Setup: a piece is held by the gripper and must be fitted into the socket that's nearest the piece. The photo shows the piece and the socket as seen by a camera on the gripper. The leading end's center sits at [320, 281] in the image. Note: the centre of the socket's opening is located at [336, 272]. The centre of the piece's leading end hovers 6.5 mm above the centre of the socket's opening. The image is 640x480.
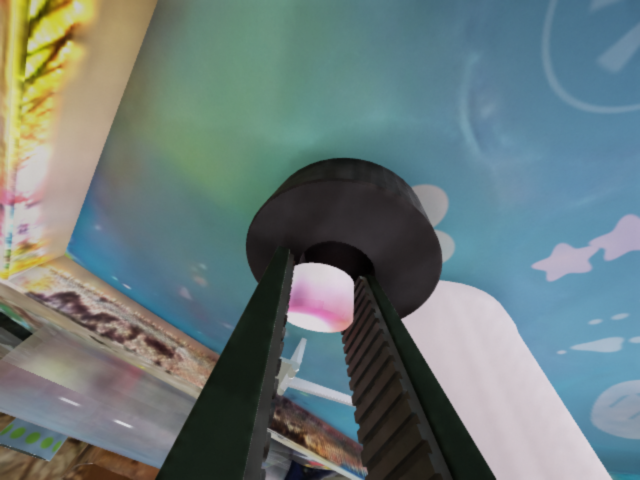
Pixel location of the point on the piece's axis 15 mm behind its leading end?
[315, 318]
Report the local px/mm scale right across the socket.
2.3
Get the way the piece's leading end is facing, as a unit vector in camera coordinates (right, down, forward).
[0.14, -0.76, 0.64]
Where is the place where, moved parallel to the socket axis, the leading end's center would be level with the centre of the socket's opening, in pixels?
[323, 271]
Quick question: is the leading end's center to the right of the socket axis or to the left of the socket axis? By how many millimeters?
left, 6 mm
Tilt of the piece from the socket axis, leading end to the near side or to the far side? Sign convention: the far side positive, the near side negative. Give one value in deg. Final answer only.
-15
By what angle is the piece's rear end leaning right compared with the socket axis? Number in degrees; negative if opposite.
4
